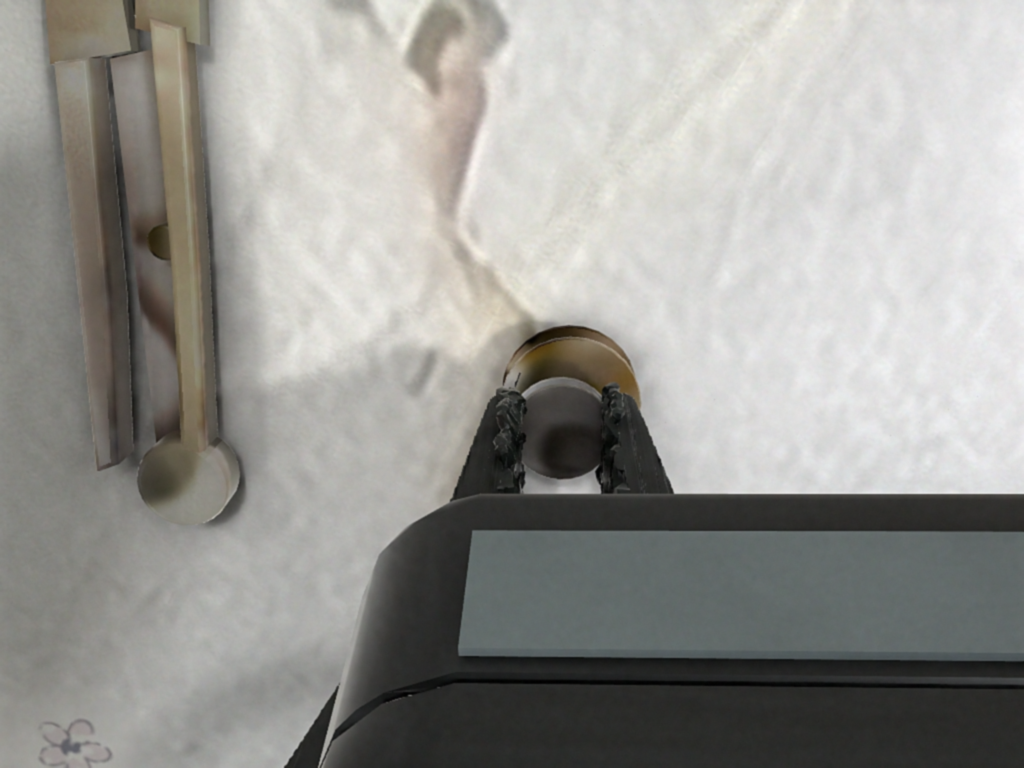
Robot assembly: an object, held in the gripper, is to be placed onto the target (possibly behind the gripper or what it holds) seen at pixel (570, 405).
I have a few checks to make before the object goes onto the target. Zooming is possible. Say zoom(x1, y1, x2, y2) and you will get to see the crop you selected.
zoom(400, 250, 730, 580)
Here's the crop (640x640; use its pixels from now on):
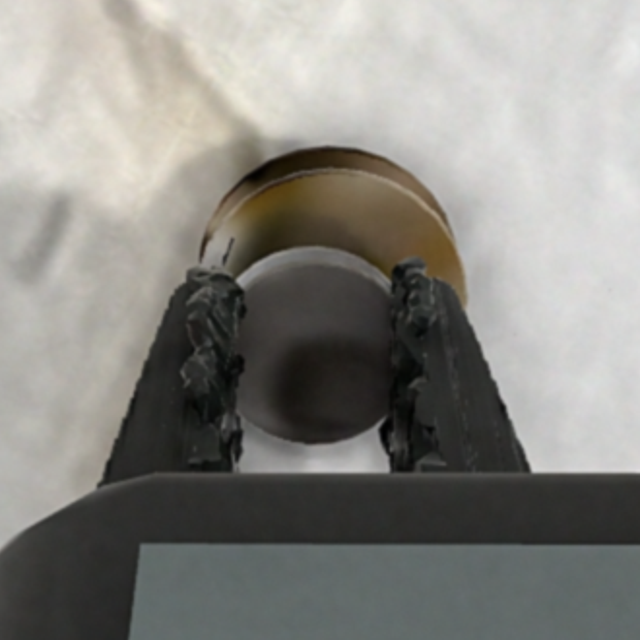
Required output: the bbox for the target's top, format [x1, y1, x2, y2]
[196, 171, 467, 426]
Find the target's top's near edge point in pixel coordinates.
x=320, y=170
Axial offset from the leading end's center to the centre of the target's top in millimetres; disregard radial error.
1.3 mm
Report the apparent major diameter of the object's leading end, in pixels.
195
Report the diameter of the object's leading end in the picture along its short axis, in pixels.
178
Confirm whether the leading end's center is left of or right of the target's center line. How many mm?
1.9 mm left
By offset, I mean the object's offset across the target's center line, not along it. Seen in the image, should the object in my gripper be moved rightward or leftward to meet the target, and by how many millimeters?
Rightward, 1.9 mm
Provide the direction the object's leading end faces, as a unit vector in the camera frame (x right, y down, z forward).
[0.04, -0.35, 0.94]
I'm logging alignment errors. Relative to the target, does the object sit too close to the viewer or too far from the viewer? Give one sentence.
It sits too far from the viewer.
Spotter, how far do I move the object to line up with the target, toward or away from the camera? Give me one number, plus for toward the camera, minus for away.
+2.6 mm
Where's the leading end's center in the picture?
x=312, y=336
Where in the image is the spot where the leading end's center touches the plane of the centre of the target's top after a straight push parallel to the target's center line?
x=312, y=331
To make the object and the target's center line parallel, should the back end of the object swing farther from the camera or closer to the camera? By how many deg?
1.8° closer
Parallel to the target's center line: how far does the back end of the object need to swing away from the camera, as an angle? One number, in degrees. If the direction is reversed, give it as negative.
-1.8
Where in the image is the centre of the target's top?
x=331, y=302
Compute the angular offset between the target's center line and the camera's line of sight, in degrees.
20.1
